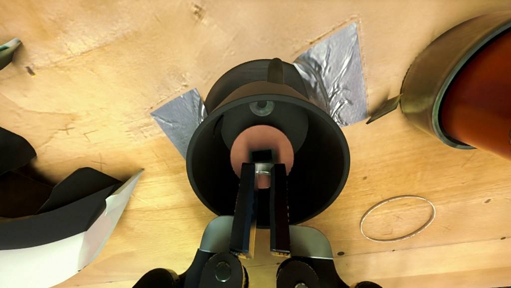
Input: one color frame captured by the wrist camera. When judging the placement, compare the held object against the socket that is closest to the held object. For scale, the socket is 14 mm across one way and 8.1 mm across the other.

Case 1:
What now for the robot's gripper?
Tilt the held object's back end 3° to the right and 13° toward the bottom of the picture, pivoting on its leading end. Roll it 10° anticlockwise, as seen from its back end. Move the held object 0.28 cm to the left and 0.86 cm toward the top of the picture. Then slide it straight in.
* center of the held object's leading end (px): [266, 171]
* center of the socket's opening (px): [261, 156]
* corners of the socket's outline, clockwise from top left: [250, 151], [271, 148], [273, 161], [252, 164]
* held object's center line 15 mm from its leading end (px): [265, 169]
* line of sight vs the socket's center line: 4°
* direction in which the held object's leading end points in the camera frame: [0.10, 0.22, 0.97]
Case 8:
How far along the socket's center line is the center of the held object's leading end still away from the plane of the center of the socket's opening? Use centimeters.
Can't tell exactly from nearly end-on: probably 0.10 to 1.20 cm. A side view would help.
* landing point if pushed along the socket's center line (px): [266, 169]
